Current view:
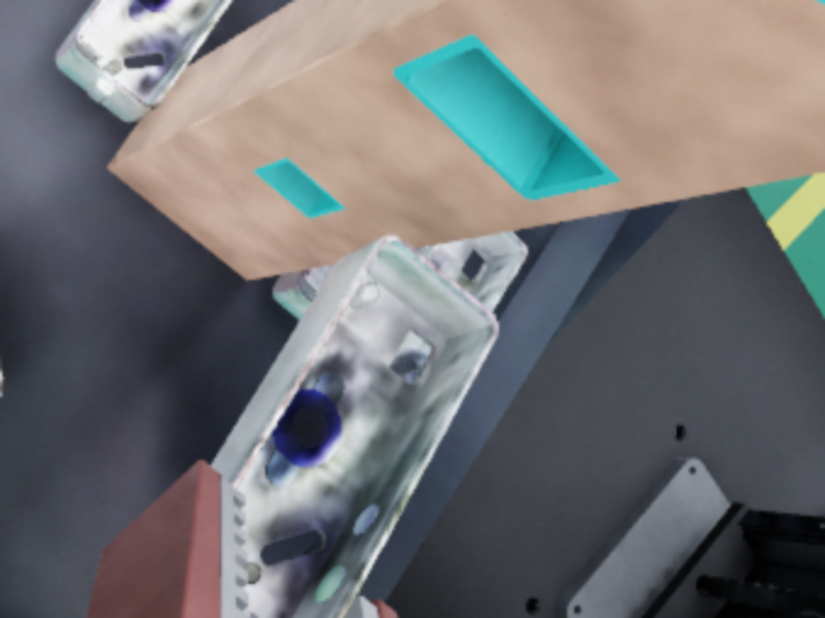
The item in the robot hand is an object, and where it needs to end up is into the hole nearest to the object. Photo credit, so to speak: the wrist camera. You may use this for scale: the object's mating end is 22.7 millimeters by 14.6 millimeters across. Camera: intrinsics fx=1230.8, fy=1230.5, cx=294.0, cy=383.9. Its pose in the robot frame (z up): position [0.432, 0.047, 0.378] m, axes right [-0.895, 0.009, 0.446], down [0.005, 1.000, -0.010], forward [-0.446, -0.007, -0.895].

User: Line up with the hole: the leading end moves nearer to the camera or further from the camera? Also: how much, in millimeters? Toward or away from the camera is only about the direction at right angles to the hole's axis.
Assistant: Nearer, 14 mm
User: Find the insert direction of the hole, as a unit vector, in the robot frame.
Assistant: [-0.57, -0.82, 0.00]
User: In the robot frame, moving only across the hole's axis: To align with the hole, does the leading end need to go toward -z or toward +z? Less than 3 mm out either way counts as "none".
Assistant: +z
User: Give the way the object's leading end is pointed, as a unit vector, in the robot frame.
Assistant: [-0.59, -0.80, -0.08]
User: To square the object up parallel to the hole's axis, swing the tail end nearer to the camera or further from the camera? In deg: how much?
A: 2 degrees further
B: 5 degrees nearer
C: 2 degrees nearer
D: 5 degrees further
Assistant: D
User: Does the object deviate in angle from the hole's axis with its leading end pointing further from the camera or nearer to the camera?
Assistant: Further
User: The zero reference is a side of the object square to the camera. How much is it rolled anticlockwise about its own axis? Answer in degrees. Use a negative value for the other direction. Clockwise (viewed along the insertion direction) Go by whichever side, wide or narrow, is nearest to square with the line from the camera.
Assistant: -19
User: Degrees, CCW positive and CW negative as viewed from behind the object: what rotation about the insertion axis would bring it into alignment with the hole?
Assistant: -7°
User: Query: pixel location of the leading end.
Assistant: [426, 280]
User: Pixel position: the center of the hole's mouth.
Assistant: [502, 124]
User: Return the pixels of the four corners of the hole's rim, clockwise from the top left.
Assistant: [403, 77], [477, 46], [606, 173], [524, 192]
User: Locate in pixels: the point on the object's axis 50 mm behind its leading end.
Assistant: [257, 570]
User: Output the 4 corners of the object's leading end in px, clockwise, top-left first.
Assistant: [352, 250], [398, 226], [502, 311], [450, 328]
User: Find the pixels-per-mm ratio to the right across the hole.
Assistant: 7.1
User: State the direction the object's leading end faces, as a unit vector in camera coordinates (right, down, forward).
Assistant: [0.49, -0.80, 0.34]
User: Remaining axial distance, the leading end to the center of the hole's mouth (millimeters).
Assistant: 20 mm
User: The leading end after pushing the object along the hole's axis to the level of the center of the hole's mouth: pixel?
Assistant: [489, 173]
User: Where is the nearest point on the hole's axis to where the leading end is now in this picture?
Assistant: [434, 239]
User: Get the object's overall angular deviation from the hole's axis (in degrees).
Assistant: 5 degrees
